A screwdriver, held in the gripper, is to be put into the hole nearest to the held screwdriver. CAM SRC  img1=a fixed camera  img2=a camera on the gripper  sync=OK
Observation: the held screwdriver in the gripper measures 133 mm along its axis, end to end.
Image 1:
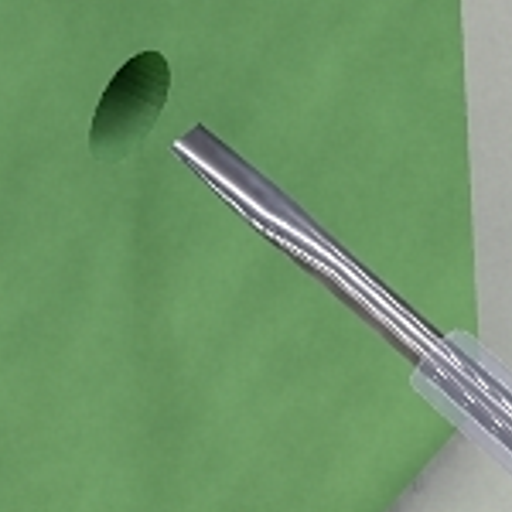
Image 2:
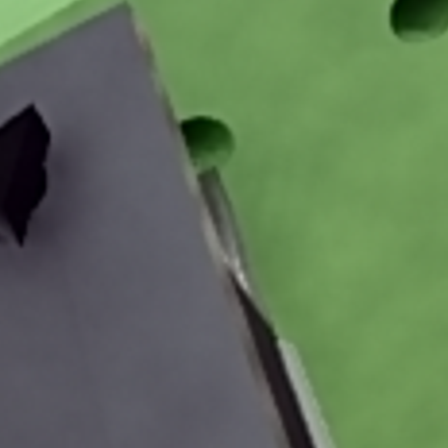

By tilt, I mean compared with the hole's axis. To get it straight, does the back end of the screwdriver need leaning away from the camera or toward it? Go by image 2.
Toward the camera

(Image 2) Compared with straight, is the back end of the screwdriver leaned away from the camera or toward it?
Away from the camera

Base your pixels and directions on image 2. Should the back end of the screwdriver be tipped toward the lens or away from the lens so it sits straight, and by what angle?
Toward the lens, 22°
